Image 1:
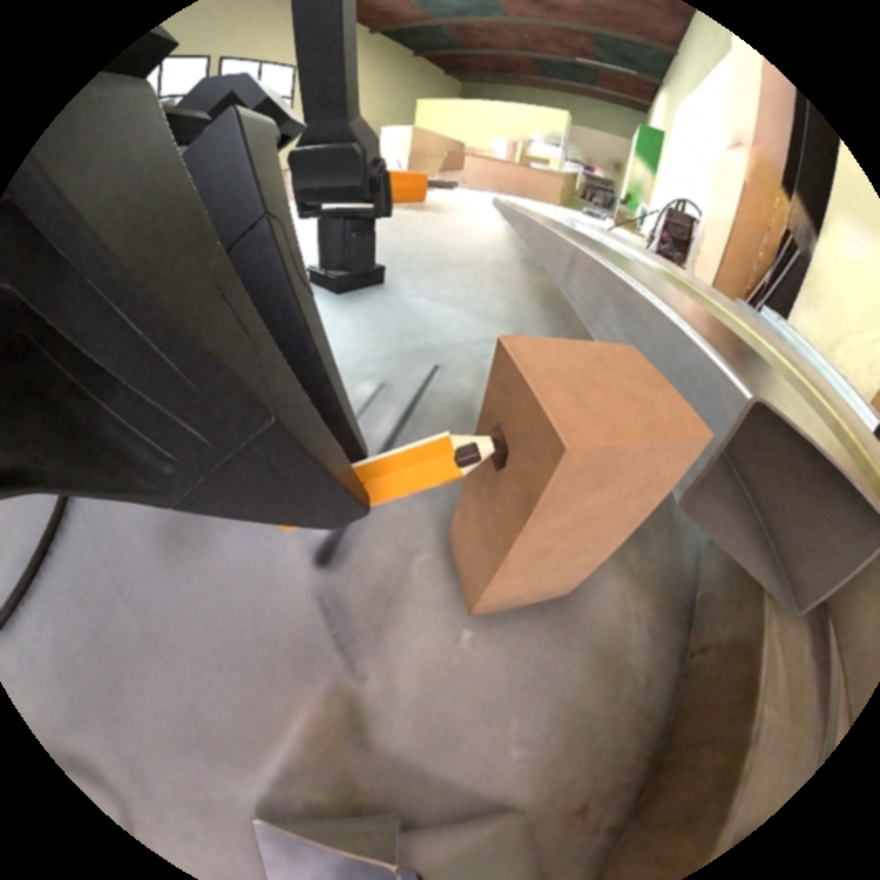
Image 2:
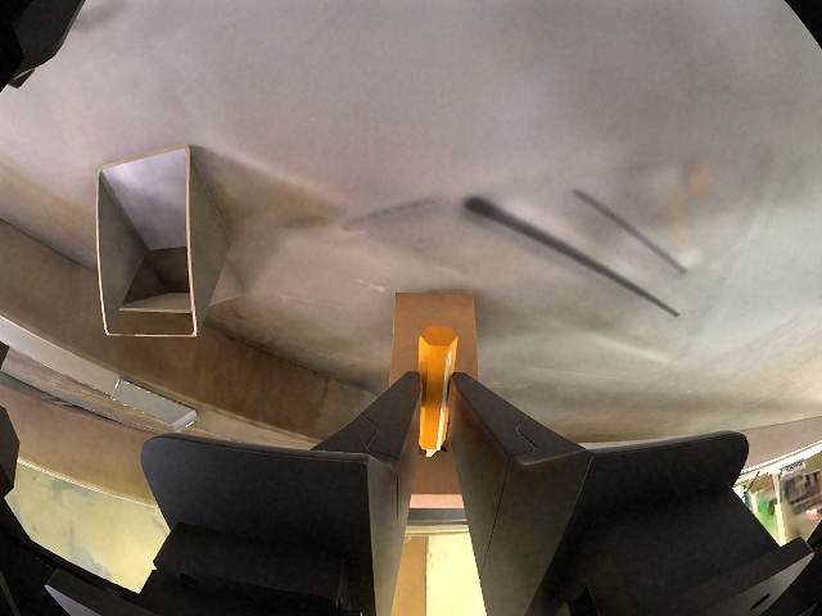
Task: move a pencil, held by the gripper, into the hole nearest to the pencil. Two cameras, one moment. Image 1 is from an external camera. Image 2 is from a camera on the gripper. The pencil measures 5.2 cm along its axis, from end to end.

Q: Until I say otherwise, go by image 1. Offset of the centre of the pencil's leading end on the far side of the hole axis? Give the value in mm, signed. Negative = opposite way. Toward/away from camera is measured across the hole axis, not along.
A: -9.0

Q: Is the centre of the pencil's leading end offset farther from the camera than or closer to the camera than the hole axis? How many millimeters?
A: closer, 9.0 mm
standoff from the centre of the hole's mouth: 2.1 mm
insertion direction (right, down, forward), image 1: [0.98, -0.06, 0.21]
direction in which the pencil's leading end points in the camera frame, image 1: [0.94, -0.32, -0.09]
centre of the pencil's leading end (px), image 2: (428, 457)
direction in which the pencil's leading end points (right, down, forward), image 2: [-0.02, 0.85, 0.52]
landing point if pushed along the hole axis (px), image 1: (513, 439)
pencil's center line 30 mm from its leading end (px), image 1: (367, 485)
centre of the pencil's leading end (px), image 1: (504, 439)

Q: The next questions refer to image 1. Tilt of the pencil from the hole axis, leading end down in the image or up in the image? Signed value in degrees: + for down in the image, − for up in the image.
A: -15

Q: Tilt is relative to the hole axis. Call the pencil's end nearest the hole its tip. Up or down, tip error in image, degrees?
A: Up 15°
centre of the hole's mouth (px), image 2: (441, 438)
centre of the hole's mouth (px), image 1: (498, 447)
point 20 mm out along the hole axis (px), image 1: (410, 454)
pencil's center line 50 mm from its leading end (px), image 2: (438, 342)
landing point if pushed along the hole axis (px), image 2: (428, 458)

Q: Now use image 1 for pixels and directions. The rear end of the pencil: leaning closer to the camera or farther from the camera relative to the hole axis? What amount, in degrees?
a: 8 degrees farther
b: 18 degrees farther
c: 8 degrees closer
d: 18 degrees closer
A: b

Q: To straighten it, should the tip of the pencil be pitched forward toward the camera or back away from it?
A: The tip should be pitched back away from the camera.
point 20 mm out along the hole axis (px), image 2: (446, 420)

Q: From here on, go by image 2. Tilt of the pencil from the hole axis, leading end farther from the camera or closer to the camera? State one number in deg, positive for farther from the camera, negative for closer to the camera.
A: -23

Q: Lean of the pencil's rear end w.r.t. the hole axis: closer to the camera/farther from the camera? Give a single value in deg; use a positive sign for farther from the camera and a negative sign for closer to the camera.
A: 23

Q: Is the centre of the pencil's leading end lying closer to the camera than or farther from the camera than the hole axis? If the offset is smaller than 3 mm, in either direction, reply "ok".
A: closer

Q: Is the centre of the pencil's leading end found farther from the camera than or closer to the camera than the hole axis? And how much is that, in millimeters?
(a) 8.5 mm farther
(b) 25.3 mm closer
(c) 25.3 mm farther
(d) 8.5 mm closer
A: d
